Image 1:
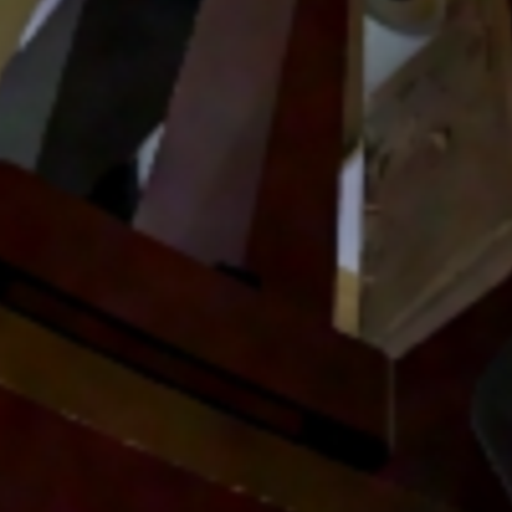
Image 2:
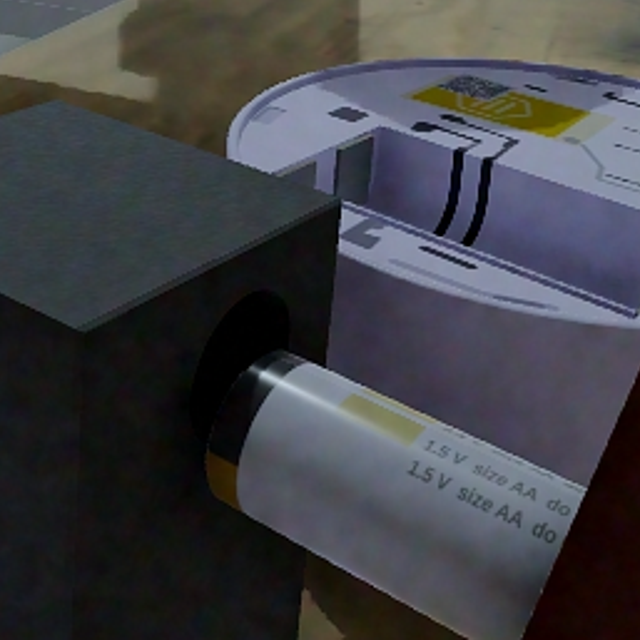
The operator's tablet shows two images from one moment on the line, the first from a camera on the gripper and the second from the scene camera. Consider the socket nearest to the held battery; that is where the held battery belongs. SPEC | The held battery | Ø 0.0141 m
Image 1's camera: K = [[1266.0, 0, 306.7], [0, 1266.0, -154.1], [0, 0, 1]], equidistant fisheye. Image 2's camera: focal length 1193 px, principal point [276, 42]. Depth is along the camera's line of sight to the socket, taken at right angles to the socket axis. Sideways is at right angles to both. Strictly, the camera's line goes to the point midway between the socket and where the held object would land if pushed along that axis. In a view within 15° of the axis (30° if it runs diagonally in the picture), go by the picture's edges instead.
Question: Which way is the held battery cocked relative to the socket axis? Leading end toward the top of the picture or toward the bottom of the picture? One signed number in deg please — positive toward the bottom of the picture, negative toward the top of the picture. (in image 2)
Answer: -1

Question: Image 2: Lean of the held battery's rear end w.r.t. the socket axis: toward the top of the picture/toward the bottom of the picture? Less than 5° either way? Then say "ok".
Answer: ok

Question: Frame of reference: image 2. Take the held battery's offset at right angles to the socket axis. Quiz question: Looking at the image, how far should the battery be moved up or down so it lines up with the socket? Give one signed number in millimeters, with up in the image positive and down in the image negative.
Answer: +4.0 mm

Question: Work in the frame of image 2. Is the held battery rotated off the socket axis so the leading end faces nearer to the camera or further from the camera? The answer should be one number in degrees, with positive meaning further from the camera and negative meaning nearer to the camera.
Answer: -1
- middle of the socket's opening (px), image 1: [143, 216]
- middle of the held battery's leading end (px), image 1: [173, 192]
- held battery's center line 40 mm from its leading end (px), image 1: [348, 24]
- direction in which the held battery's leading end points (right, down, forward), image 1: [-0.53, 0.63, 0.57]
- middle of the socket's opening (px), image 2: [242, 368]
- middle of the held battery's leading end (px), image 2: [250, 422]
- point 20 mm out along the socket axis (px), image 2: [432, 456]
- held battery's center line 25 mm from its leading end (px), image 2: [502, 550]
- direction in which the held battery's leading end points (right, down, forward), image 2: [-0.81, -0.24, 0.53]
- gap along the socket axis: 3.0 mm
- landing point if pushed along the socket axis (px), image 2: [225, 409]
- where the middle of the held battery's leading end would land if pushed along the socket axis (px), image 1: [163, 201]
